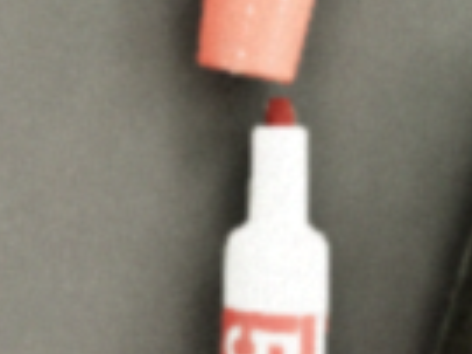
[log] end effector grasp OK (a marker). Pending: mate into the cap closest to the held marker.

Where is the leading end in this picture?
(279, 97)
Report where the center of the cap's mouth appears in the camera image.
(244, 73)
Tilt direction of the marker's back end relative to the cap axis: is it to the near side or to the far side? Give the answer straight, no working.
Near side
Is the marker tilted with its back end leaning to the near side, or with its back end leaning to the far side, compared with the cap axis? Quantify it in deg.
Near side, 7°
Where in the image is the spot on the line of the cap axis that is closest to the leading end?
(241, 89)
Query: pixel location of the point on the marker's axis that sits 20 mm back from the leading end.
(278, 217)
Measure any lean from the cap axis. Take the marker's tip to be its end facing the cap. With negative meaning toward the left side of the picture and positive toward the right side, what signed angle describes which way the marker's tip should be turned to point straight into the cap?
+10°
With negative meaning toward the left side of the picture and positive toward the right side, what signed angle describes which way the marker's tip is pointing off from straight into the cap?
-10°
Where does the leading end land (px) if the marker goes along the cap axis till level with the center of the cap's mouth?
(282, 81)
